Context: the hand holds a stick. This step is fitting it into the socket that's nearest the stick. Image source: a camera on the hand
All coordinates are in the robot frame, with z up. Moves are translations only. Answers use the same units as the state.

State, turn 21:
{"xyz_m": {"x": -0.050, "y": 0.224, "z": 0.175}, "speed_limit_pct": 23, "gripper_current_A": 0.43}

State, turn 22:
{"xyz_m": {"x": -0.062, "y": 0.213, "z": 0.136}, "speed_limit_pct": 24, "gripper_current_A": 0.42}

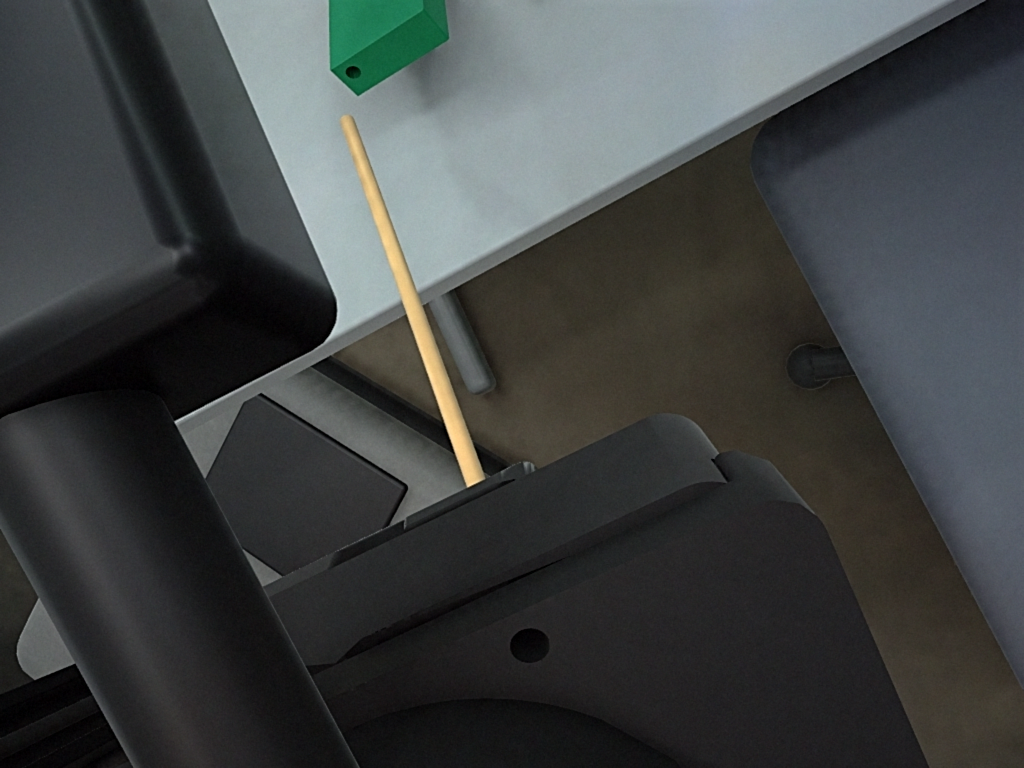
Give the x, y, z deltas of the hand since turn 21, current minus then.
{"x": -0.012, "y": -0.011, "z": -0.039}
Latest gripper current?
0.42 A
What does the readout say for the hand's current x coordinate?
-0.062 m
